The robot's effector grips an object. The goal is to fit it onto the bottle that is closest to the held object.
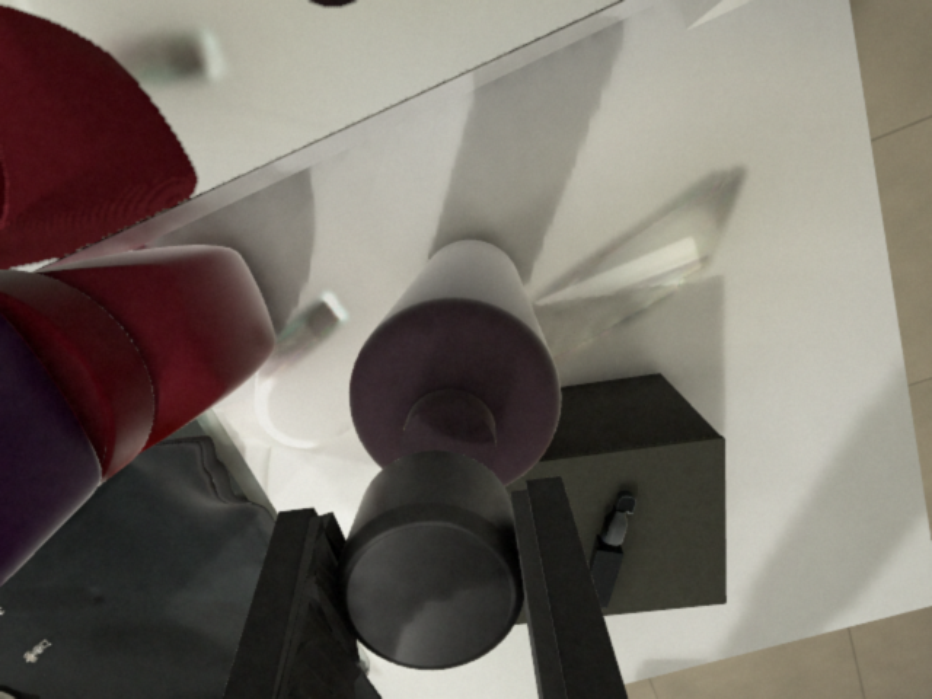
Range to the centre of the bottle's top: 13.1 cm
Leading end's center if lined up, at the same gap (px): [439, 508]
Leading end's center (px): [436, 520]
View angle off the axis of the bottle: 30°
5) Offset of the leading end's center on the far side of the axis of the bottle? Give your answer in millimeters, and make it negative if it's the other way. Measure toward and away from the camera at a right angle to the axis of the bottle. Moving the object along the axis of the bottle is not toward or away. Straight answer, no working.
+3.1
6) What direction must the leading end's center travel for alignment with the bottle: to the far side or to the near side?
Near side
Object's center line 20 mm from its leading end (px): [430, 584]
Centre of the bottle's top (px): [447, 449]
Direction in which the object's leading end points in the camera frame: [-0.01, -0.23, 0.97]
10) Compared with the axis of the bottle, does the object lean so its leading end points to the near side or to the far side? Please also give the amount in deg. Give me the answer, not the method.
Far side, 5°
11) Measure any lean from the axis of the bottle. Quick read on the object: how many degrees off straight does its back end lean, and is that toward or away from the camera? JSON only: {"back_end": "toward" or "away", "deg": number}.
{"back_end": "toward", "deg": 5}
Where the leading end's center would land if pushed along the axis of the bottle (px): [445, 459]
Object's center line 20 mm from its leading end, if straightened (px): [426, 592]
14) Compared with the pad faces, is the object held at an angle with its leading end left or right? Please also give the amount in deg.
0°
